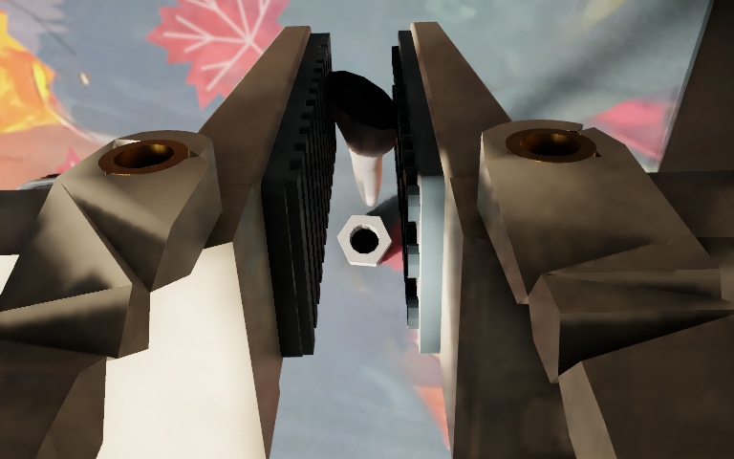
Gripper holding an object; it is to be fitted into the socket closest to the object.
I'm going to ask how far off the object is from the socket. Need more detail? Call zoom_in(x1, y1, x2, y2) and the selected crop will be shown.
zoom_in(290, 130, 450, 290)
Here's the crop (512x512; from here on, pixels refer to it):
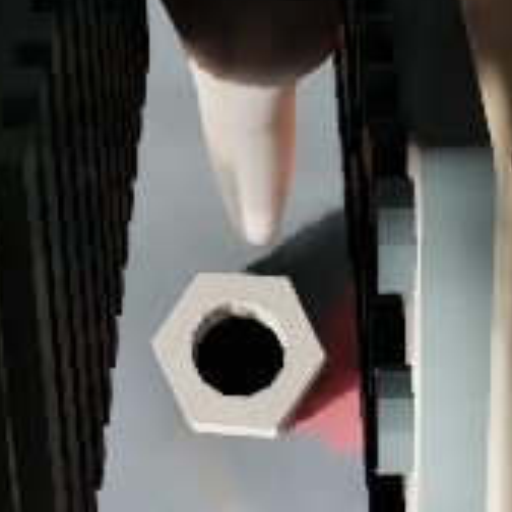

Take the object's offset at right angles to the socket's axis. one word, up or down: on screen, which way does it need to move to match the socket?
down

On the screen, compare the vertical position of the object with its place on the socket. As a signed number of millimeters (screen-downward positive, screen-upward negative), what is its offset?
-10 mm

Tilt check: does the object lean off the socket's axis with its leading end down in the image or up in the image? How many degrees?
0°

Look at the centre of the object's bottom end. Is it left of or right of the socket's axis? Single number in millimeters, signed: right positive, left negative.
2

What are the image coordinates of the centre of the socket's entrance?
(238, 349)

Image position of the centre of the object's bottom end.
(257, 224)

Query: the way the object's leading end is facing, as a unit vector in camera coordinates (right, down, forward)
[0.02, 0.09, 1.00]

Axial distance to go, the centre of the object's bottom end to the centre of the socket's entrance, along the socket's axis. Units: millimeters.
Unclear when looking along the axis: roughly 1 to 23 mm. A look from the side would help.

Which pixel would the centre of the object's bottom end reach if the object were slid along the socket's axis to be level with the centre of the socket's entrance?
(258, 249)

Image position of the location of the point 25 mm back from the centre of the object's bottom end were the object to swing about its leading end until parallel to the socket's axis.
(256, 179)
